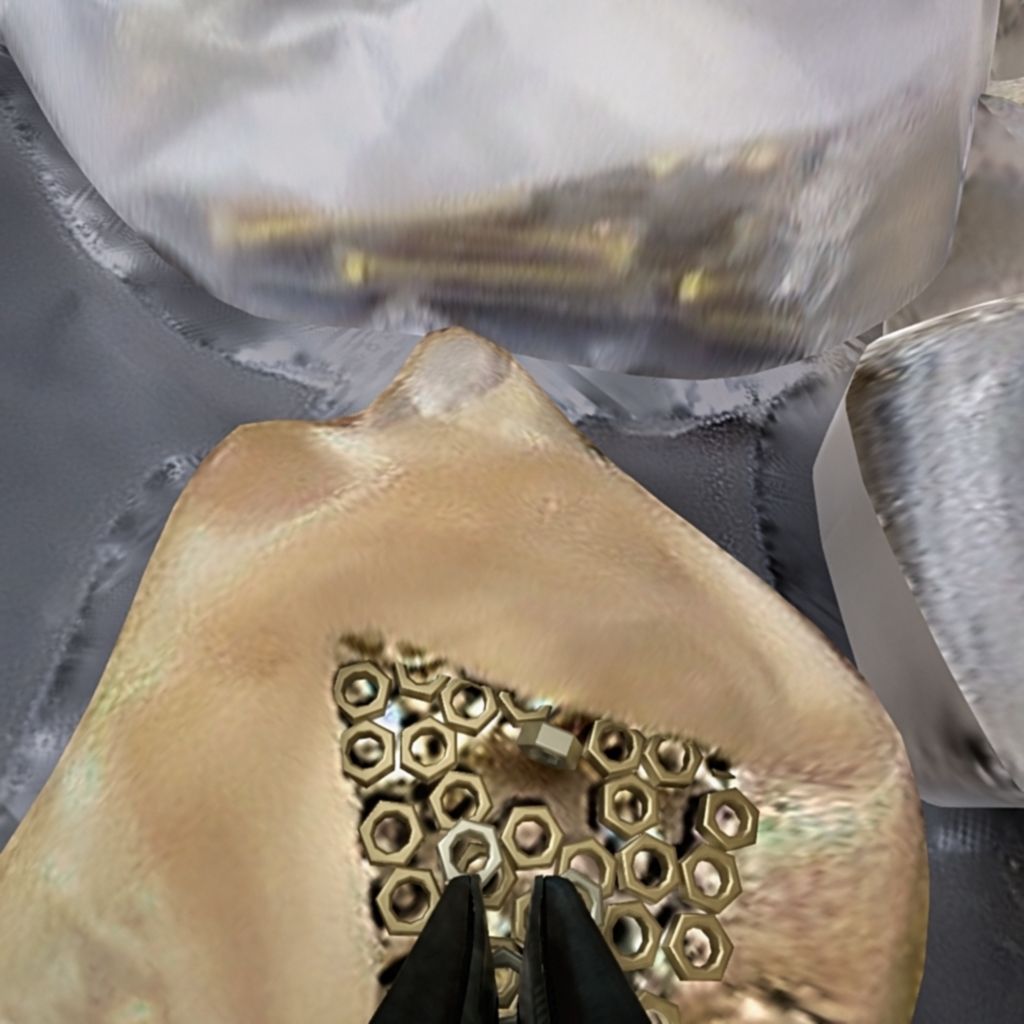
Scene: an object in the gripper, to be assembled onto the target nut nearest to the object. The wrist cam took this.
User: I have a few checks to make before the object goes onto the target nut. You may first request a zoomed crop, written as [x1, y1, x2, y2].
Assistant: [410, 884, 550, 1024]
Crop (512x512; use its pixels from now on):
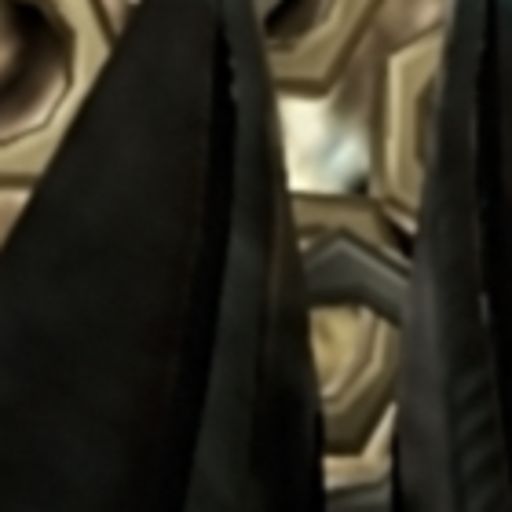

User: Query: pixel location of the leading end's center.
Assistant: (343, 385)

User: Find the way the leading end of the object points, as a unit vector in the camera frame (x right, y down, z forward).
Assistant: [0.00, 0.43, 0.91]

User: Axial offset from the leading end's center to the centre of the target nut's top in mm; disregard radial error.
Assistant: Can't tell exactly from nearly end-on: probably 5 to 18 mm. A side view would help.

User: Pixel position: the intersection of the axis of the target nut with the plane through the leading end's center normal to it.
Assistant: (346, 320)

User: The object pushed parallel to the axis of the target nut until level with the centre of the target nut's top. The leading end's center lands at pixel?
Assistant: (302, 379)

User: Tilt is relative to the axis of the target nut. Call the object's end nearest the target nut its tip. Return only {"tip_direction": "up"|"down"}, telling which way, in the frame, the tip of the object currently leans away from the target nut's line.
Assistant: {"tip_direction": "up"}

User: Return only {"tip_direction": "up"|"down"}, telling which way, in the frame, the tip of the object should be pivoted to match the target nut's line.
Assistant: {"tip_direction": "down"}

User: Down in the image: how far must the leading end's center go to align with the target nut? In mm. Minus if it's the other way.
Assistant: -2

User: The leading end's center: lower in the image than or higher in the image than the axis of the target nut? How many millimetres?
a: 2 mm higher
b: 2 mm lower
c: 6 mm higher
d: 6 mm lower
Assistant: b
